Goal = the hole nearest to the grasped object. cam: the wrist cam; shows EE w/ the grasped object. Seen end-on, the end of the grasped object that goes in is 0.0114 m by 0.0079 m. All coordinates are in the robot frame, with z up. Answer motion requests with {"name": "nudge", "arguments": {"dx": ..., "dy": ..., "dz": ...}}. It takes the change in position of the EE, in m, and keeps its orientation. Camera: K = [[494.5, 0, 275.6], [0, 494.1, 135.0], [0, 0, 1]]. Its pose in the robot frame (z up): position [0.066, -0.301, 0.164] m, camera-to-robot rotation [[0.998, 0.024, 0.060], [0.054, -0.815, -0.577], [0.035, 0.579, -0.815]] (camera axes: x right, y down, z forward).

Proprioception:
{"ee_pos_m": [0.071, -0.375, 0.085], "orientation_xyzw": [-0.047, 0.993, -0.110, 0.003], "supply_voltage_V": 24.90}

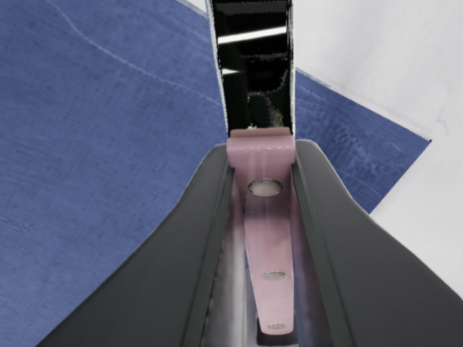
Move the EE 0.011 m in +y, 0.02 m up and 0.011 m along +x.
{"name": "nudge", "arguments": {"dx": 0.011, "dy": 0.011, "dz": 0.020}}
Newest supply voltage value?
24.90 V
